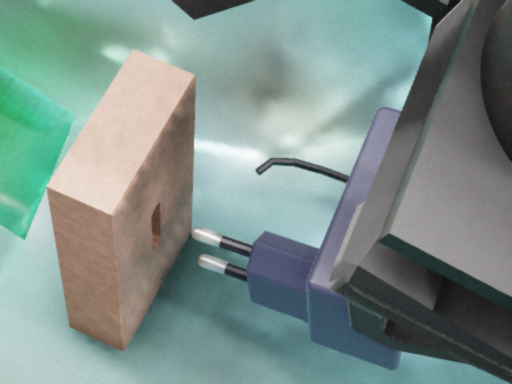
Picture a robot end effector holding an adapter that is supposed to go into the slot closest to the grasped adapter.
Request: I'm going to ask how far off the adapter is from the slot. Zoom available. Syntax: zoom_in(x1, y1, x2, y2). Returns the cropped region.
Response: zoom_in(110, 84, 410, 384)
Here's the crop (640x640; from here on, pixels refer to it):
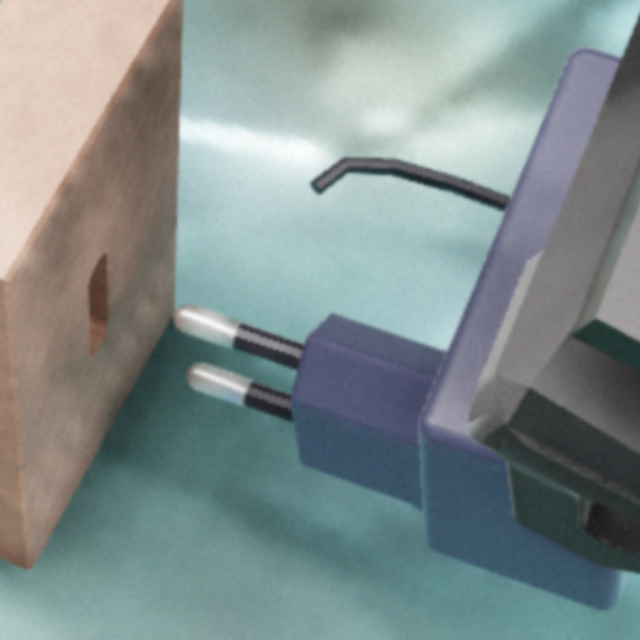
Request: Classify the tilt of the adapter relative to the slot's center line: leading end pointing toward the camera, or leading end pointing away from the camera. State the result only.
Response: Away
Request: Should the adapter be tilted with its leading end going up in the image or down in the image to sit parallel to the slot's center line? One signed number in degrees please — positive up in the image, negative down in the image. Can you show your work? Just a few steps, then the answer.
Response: Leading end at x=181, y=343
30 mm back along its center line: x=390, y=415
If it were straight, that would be at x=385, y=433
The difference has a component of 17.6 px up in the image
At about 7.58 px/mm, that's 17.6 / 7.58 = 2.3 mm
Its rear end leans asin(2.3 / 30) = 4° that way, so its leading end points down in the image
Answer: 4
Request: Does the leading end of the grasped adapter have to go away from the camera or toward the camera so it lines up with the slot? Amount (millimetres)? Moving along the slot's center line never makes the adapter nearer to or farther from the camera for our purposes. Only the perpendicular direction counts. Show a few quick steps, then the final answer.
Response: Leading end at x=181, y=343, slot at x=98, y=305
Gap along the axis ≈ 11.5 mm
Pushed straight in, it lands at x=104, y=309
Its miss has a component of 7.5 px away from the camera
Scale that way ≈ 1.63 px/mm
Offset = 7.5 / 1.63 = 4.6 mm
Answer: Toward, 4.6 mm
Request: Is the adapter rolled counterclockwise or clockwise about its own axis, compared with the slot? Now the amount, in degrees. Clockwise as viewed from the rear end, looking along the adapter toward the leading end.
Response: Counterclockwise, 5 deg
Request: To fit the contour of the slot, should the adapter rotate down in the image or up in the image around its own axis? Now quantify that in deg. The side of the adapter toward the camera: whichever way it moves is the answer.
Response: Up, 5 deg
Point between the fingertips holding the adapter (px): x=632, y=316
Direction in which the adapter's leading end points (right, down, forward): [-0.93, -0.31, 0.21]
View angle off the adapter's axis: 76 deg
